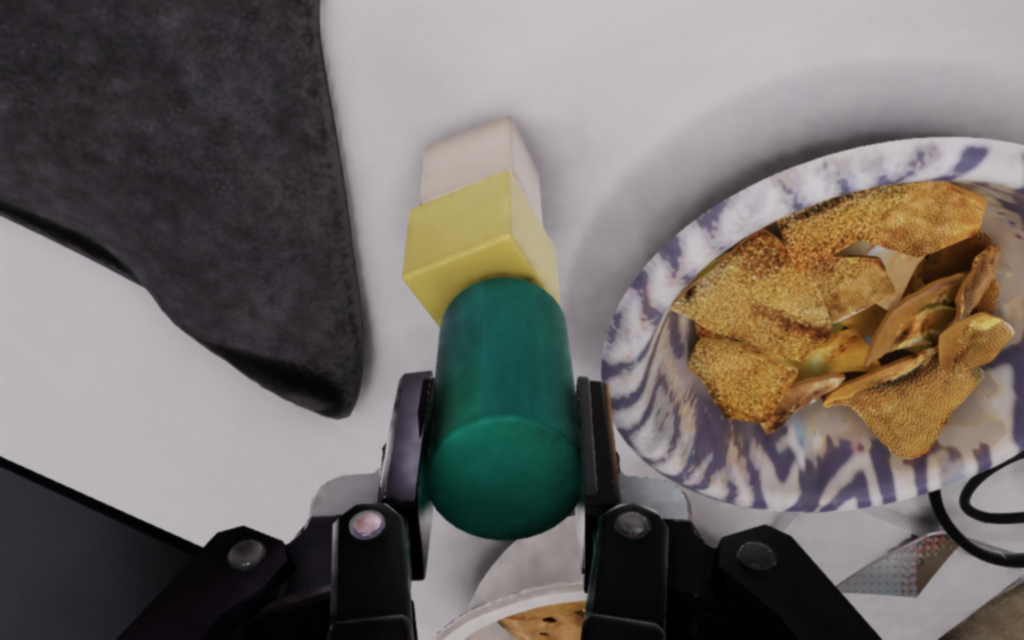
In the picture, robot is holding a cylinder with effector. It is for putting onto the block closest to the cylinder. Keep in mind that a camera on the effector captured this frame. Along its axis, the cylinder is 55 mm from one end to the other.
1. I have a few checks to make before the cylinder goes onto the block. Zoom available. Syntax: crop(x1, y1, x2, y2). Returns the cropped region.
crop(240, 100, 780, 640)
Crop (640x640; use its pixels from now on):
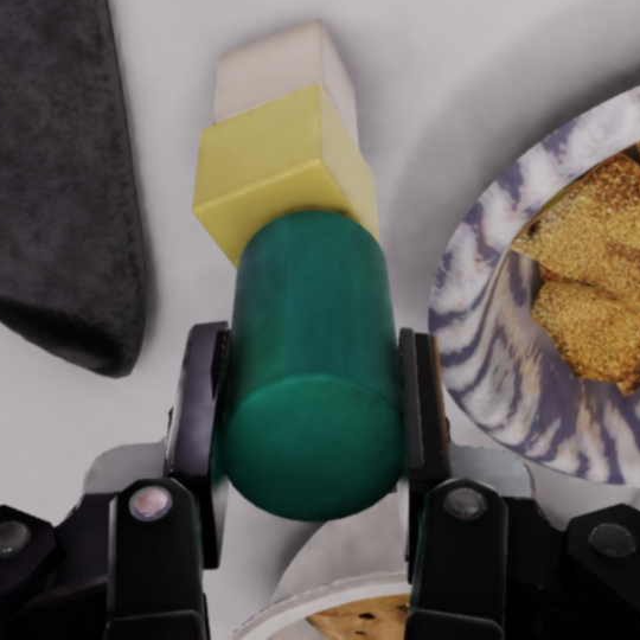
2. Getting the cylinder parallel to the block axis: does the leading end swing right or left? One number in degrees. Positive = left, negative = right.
0
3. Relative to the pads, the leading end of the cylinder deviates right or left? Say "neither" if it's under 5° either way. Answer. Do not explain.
neither
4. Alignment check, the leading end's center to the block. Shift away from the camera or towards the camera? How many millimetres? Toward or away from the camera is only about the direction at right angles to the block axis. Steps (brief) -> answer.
Leading end at (312, 275), block at (288, 235)
Gap along the axis ≈ 7.2 mm
Pushed straight on, it lands at (312, 251)
Its miss has a component of 15.4 px away from the camera
Scale that way ≈ 3.57 px/mm
Offset = 15.4 / 3.57 = 4.3 mm
So: towards, 4.3 mm
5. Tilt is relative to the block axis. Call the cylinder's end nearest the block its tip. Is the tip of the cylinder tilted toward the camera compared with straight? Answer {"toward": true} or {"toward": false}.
{"toward": false}
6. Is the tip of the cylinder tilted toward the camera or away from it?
away
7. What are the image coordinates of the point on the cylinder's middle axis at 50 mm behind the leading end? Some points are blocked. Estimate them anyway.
(310, 427)
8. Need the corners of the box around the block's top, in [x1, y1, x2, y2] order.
[189, 159, 382, 302]
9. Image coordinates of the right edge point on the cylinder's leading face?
(387, 278)
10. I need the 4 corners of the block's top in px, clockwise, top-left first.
(189, 208), (321, 159), (382, 260), (258, 302)
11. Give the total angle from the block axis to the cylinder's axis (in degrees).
14°
